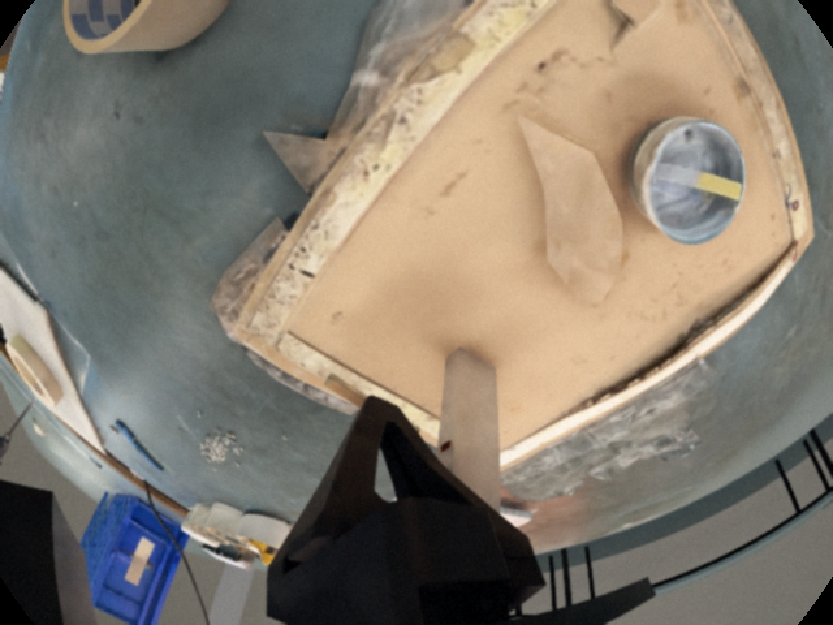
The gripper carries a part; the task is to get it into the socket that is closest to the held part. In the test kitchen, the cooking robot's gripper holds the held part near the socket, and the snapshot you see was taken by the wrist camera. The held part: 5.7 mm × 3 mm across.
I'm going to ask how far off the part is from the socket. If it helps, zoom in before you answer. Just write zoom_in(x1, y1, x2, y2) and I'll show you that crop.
zoom_in(360, 370, 500, 510)
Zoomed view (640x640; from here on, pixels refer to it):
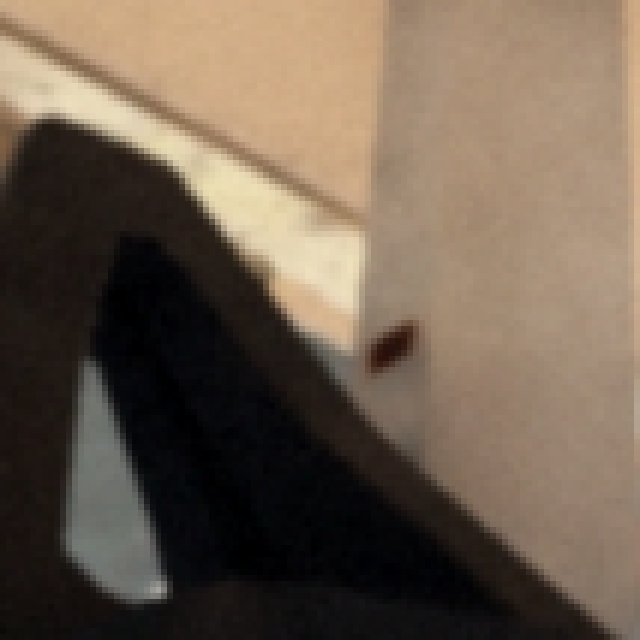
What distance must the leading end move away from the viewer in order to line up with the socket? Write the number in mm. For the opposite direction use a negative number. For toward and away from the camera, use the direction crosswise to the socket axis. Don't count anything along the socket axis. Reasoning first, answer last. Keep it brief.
Leading end at (257, 290), socket at (391, 348)
Gap along the axis ≈ 15.9 mm
Pushed straight in, it lands at (392, 351)
Its miss has a component of 3.0 px toward the viewer
Scale that way ≈ 5.27 px/mm
Offset = 3.0 / 5.27 = 0.6 mm
=> 0.6
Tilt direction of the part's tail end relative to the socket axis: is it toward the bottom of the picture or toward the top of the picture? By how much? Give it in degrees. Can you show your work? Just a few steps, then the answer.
Leading end at (257, 290)
20 mm back along its center line: (74, 183)
If it were straight, that would be at (70, 201)
The difference has a component of 18.4 px toward the top of the picture
At about 11.13 px/mm, that's 18.4 / 11.13 = 1.7 mm
Its tail end leans asin(1.7 / 20) = 5° that way, so its leading end points toward the bottom of the picture
=> Up, 5°
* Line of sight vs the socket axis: 59°
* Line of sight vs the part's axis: 69°
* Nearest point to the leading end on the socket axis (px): (256, 287)
